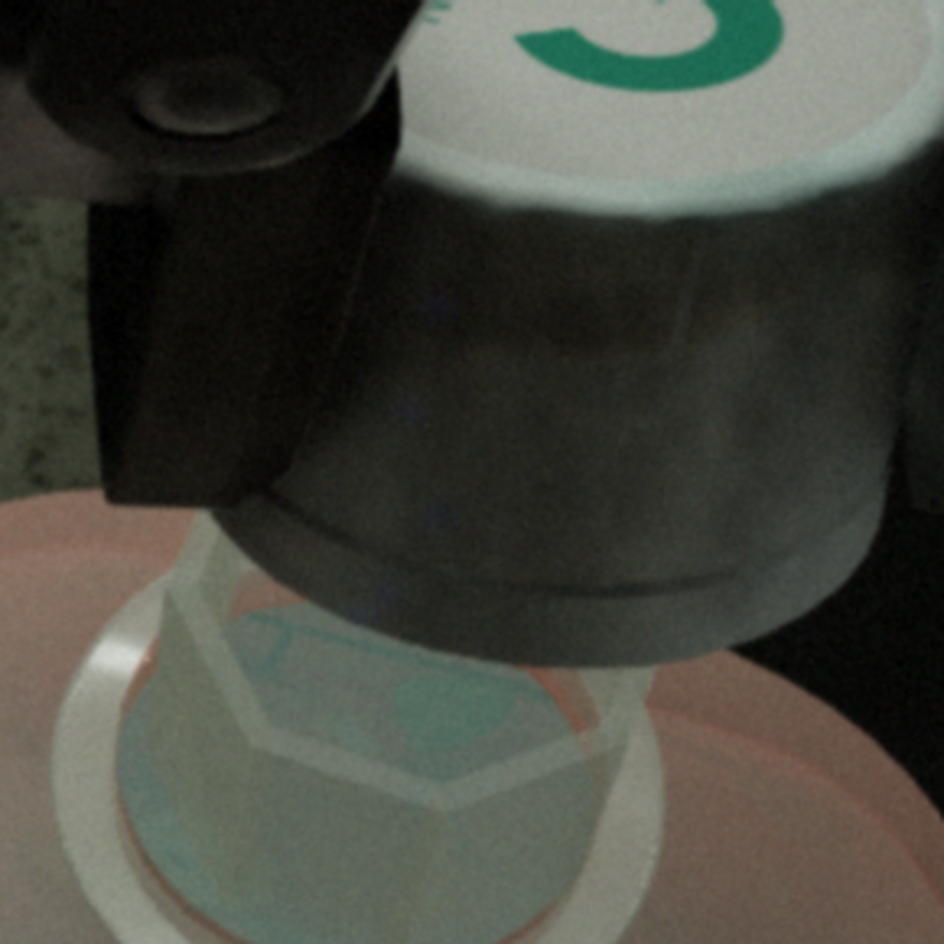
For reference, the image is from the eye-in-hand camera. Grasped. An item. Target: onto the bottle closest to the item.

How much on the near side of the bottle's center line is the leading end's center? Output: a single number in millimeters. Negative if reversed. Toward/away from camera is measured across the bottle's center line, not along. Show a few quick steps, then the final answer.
Leading end at x=529, y=461, bottle at x=429, y=583
Gap along the axis ≈ 12.7 mm
Pushed straight on, it lands at x=488, y=602
Its miss has a component of 5.1 px to the near side
Scale that way ≈ 17.66 px/mm
Offset = 5.1 / 17.66 = 0.3 mm
Final answer: 0.3
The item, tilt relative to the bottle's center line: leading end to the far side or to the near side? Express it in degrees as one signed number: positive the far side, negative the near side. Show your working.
If it were straight, the item would be seen about 34° from end-on
It's seen about 54° from end-on
Its back end leans 54 - 34 = 20° to the far side, so its leading end points to the near side
Final answer: -20
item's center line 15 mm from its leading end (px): x=577, y=178
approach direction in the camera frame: [0.07, 0.42, 0.90]
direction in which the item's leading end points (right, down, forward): [0.03, 0.72, 0.70]
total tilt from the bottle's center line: 21 deg
